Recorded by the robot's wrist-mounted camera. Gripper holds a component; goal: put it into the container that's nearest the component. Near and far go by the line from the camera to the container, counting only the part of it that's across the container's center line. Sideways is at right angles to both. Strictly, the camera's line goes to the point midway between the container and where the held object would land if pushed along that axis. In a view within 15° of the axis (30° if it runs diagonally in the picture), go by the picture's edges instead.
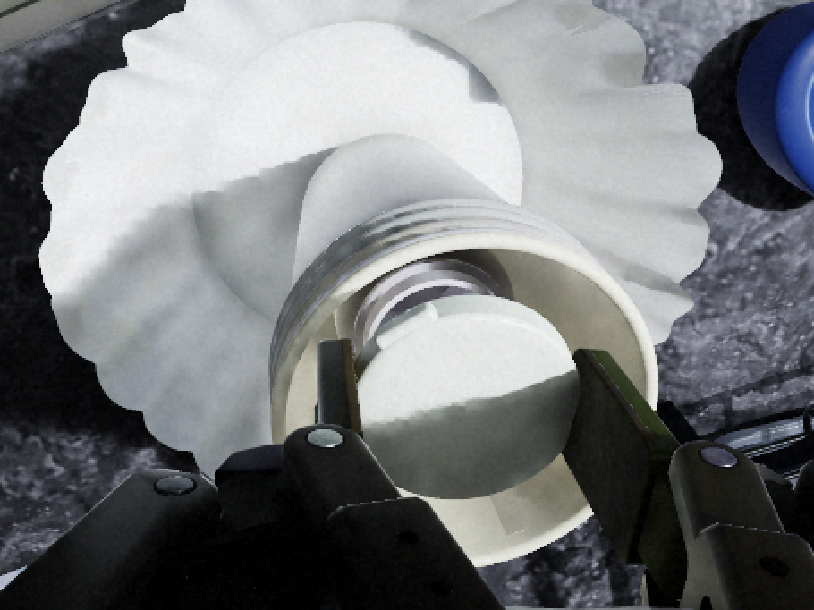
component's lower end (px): (460, 390)
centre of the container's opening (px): (469, 418)
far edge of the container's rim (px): (520, 549)
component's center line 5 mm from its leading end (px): (464, 406)
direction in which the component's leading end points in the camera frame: [-0.06, -0.55, 0.83]
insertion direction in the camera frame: [-0.11, -0.44, 0.89]
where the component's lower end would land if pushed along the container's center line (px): (443, 348)
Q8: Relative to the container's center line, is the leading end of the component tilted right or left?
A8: right
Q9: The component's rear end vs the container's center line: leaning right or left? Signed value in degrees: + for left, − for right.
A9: 5
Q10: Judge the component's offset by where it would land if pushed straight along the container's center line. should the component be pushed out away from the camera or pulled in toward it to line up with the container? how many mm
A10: pushed out away from the camera, 18.6 mm
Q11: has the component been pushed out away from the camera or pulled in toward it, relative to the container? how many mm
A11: pulled in toward the camera, 18.6 mm
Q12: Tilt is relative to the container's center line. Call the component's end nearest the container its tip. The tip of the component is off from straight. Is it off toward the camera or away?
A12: toward
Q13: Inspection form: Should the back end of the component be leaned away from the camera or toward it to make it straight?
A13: The back end should be leaned 6° toward the camera.
